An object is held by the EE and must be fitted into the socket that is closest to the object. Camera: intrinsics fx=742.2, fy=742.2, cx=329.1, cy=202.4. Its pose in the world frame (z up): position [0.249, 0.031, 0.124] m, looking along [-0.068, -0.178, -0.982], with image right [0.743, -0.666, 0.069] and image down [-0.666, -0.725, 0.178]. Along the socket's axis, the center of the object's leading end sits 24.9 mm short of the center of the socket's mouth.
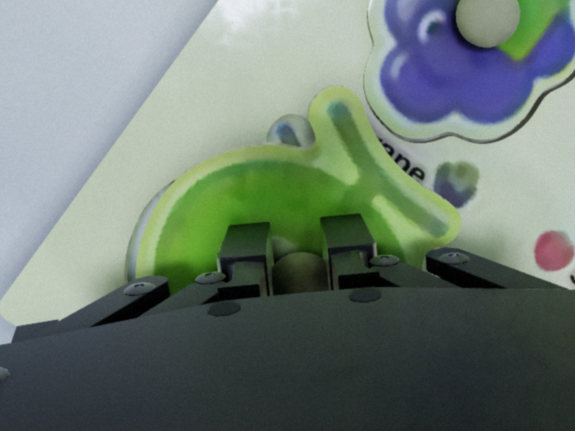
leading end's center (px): (299, 252)
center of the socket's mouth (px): (263, 259)
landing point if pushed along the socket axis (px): (296, 225)
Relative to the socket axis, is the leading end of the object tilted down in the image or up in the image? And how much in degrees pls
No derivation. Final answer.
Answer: up, 2°
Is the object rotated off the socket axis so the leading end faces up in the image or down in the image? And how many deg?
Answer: up, 2°
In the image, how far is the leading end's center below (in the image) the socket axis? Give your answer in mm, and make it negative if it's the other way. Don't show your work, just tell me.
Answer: -7.6
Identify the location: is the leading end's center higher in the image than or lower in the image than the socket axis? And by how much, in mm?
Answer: higher, 7.6 mm
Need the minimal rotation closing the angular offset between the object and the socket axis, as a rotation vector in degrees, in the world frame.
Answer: [-1, 1, 0]
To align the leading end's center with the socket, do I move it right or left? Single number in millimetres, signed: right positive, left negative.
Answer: -7.2
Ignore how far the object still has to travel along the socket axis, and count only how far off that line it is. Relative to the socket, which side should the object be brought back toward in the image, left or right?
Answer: Left
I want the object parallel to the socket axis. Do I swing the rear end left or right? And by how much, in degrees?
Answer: 0°
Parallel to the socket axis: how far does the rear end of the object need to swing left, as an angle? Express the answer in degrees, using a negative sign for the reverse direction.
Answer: 0
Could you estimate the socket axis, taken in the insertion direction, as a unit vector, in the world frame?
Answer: [0.00, 0.00, -1.00]
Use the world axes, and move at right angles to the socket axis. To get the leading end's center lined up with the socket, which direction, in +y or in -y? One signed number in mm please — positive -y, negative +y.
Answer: 0.9
